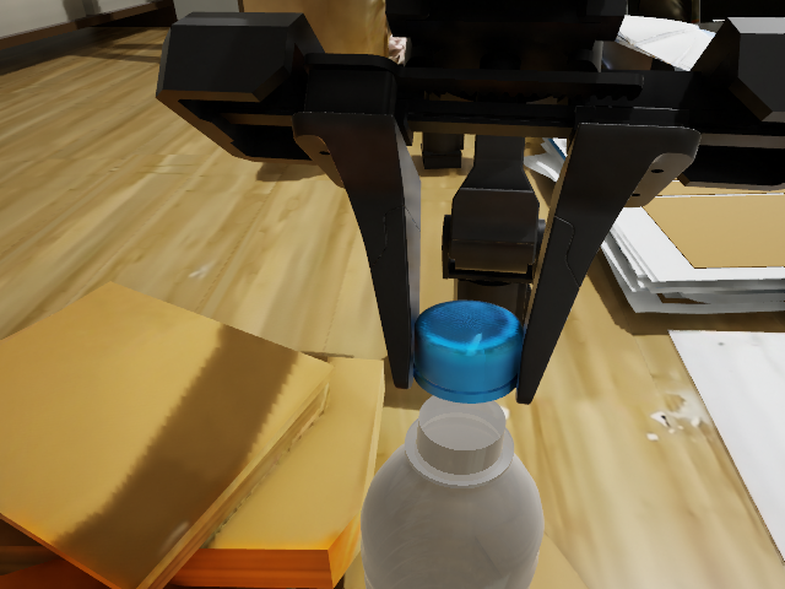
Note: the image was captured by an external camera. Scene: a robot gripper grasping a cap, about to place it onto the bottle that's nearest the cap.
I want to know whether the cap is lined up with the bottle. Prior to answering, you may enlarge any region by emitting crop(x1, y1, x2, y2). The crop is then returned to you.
crop(350, 290, 570, 510)
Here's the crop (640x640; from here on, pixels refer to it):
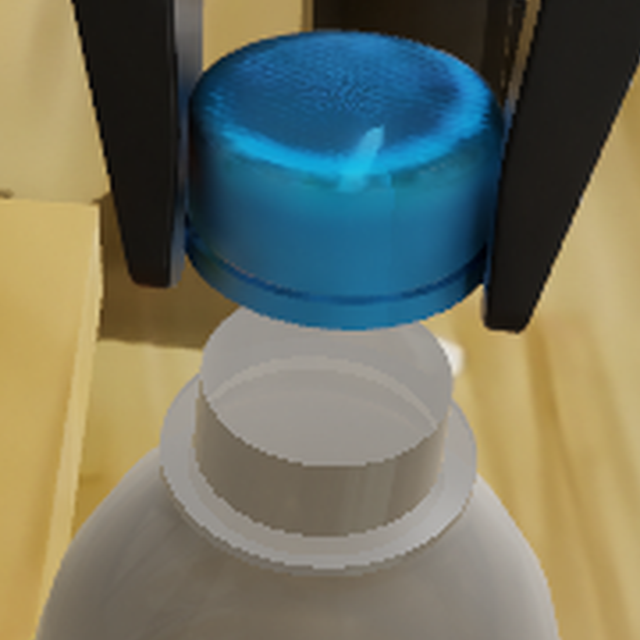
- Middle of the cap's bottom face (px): (336, 233)
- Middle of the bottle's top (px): (325, 371)
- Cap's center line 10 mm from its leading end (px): (340, 150)
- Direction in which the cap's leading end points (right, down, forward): [0.02, 0.89, 0.46]
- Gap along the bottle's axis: 13 mm
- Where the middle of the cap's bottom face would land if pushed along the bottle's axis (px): (331, 330)
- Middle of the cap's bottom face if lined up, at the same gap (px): (330, 273)
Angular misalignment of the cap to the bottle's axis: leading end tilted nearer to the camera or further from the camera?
Nearer
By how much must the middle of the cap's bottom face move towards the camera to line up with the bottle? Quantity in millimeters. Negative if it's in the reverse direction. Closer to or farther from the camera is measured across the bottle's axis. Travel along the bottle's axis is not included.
+6
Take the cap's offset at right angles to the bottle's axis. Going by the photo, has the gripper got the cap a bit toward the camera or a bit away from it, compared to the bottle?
A bit away from the camera, 6 mm.
